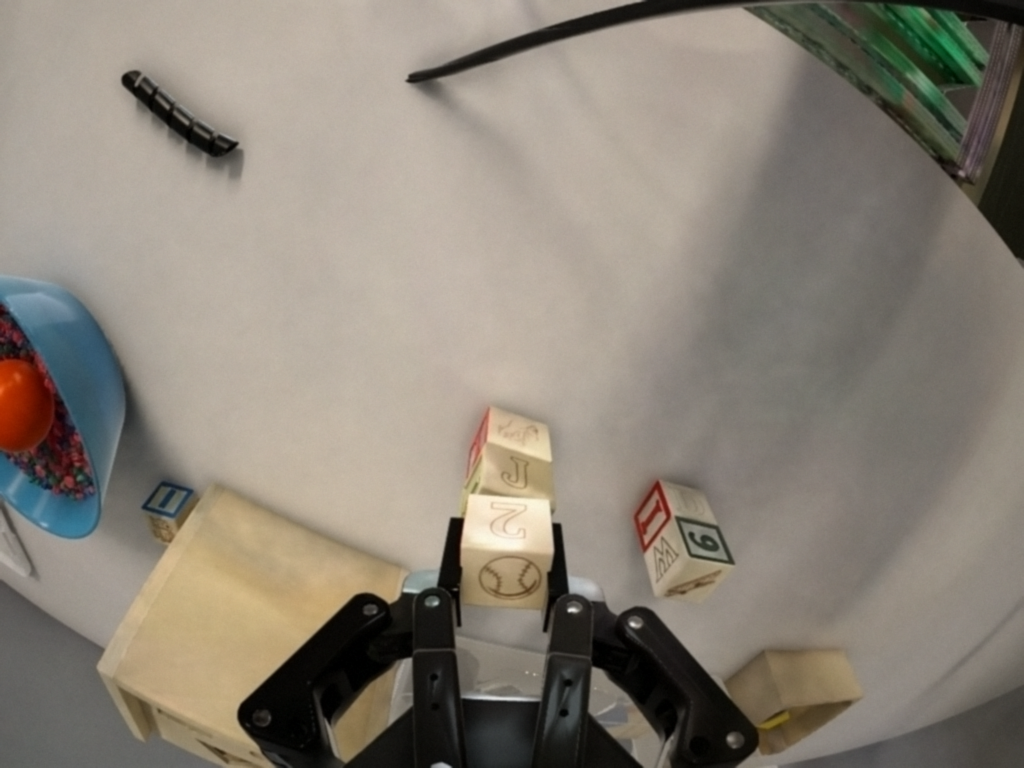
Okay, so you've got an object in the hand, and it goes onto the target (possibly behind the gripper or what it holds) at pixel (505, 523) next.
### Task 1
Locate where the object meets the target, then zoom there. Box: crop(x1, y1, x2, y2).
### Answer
crop(420, 460, 580, 620)
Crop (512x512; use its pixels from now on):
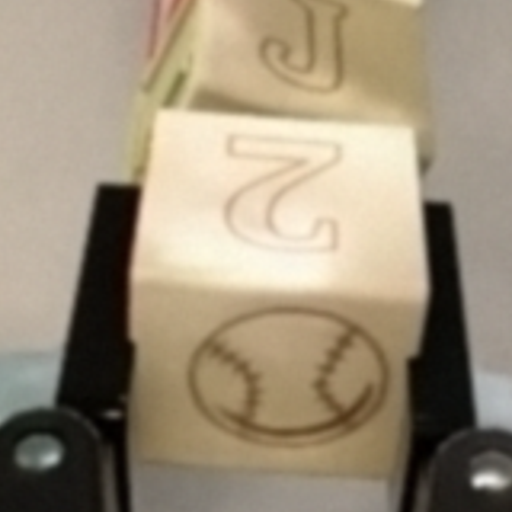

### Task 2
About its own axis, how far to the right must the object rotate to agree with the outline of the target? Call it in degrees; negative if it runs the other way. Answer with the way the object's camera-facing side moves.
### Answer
18.3

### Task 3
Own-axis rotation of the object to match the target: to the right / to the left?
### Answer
right

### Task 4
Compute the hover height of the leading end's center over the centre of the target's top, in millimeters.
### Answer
4 mm

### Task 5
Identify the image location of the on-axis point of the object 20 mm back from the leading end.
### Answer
(272, 323)

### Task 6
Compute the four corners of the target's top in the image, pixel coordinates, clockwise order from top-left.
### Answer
(197, 80), (439, 157), (338, 308), (114, 243)

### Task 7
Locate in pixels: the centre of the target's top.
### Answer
(272, 202)

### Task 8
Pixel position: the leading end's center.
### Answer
(276, 212)

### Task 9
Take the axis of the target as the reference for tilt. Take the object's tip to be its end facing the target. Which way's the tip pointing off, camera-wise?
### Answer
Away from the camera.

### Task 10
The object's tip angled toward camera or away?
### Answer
away

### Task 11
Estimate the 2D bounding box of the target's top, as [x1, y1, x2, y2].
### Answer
[114, 80, 439, 308]

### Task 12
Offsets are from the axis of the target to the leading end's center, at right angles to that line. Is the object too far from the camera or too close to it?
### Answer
Too close to the camera, by 2 mm.

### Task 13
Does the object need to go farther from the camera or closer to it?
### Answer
Farther from the camera, by 2 mm.

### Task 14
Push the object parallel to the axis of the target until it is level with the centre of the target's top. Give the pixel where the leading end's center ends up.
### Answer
(276, 190)

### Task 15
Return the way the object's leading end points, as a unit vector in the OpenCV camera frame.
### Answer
[0.01, -0.37, 0.93]
